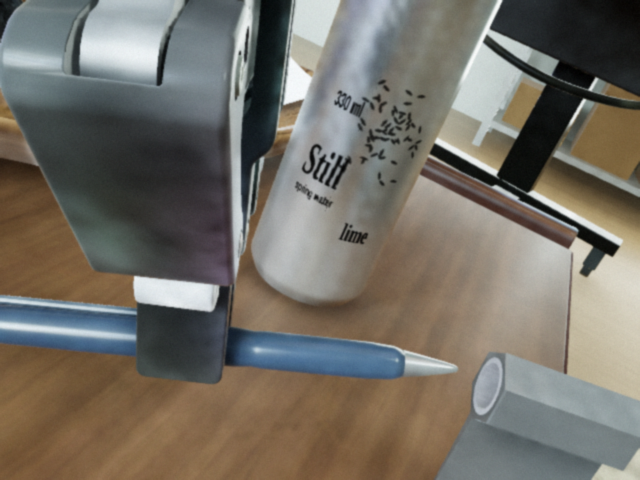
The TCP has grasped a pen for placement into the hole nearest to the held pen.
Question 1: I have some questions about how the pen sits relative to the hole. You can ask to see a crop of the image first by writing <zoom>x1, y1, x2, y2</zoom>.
<zoom>330, 290, 520, 480</zoom>
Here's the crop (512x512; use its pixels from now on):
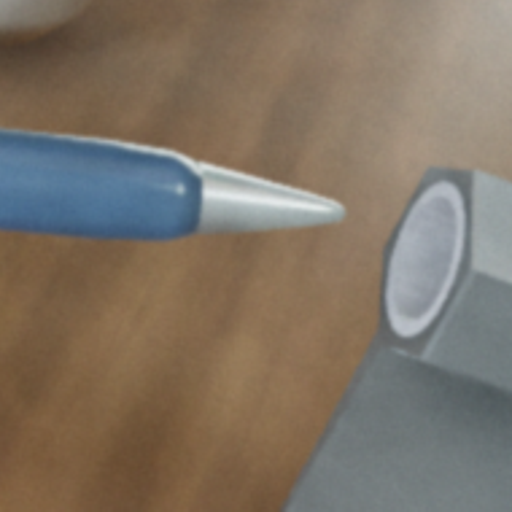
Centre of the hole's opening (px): (424, 258)
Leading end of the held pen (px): (345, 213)
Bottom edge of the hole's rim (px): (404, 321)
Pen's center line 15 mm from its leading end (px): (195, 198)
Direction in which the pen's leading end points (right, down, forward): [0.99, 0.11, 0.04]
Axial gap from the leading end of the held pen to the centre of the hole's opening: 9.3 mm
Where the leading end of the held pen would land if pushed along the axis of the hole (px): (431, 243)
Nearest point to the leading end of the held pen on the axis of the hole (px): (338, 228)
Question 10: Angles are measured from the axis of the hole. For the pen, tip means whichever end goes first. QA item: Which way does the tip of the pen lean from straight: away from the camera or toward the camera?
The tip leans 5° toward the camera.
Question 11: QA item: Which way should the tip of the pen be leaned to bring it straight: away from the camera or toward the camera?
The tip should be leaned 5° away from the camera.
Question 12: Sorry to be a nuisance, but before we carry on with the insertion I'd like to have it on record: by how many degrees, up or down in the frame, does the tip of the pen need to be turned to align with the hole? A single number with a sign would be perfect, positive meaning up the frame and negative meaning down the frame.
-14°
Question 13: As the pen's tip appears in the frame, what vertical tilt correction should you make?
Tip tilted down
